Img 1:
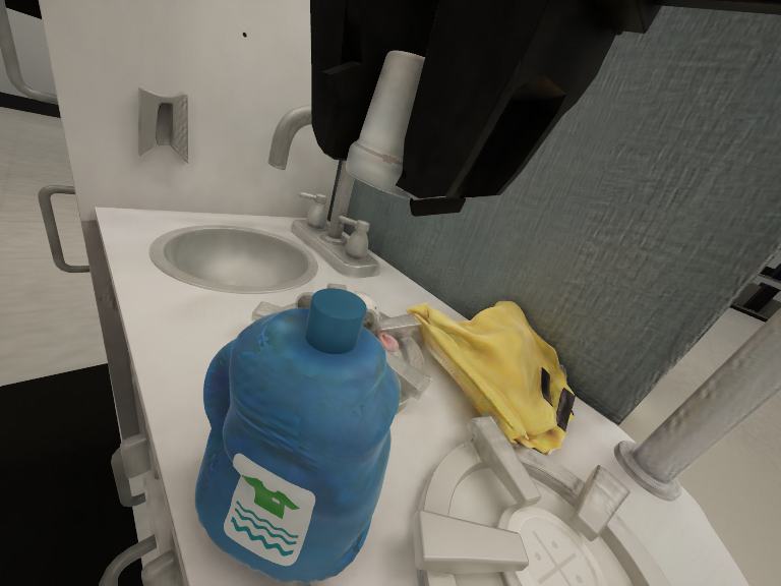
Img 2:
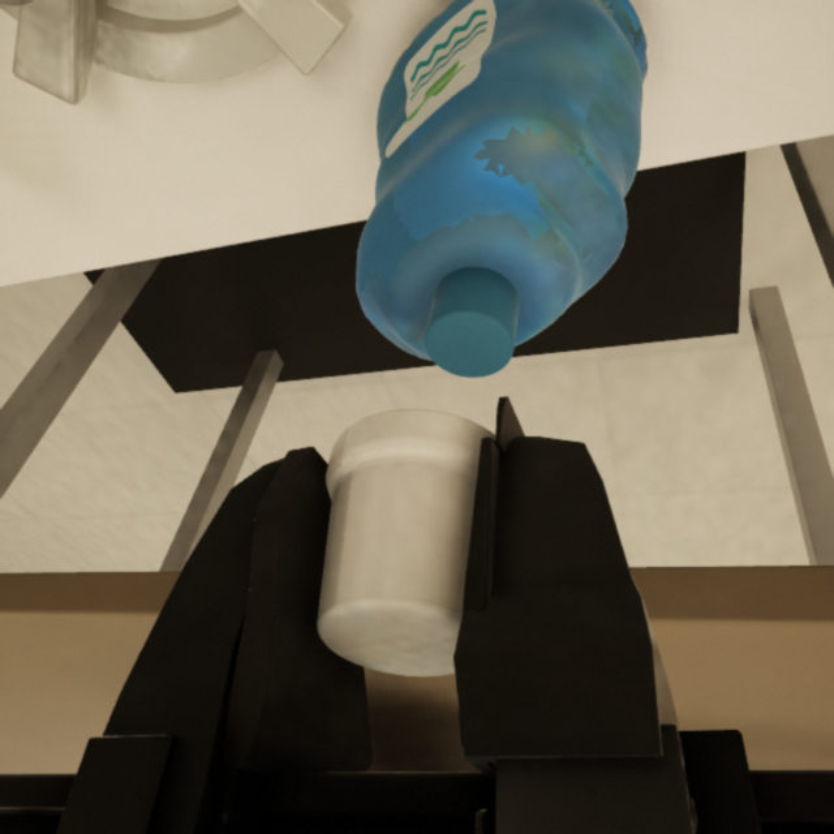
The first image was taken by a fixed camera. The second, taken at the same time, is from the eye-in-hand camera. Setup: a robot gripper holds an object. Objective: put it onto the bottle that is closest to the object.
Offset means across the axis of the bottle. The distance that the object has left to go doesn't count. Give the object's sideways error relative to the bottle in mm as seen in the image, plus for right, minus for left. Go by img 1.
+5.6 mm

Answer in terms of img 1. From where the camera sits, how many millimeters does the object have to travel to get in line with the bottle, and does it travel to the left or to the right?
5.6 mm, to the left

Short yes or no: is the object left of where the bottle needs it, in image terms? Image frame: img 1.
No

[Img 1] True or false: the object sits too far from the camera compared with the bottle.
True

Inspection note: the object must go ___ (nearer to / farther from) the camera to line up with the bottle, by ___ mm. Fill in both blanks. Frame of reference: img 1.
Nearer to, 5.8 mm

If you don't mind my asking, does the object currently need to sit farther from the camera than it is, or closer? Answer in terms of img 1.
closer

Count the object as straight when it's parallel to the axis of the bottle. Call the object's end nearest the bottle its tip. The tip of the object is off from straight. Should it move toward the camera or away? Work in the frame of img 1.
toward

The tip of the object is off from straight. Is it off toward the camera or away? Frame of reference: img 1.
away

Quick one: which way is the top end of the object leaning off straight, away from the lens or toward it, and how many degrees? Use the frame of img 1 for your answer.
Toward the lens, 2°
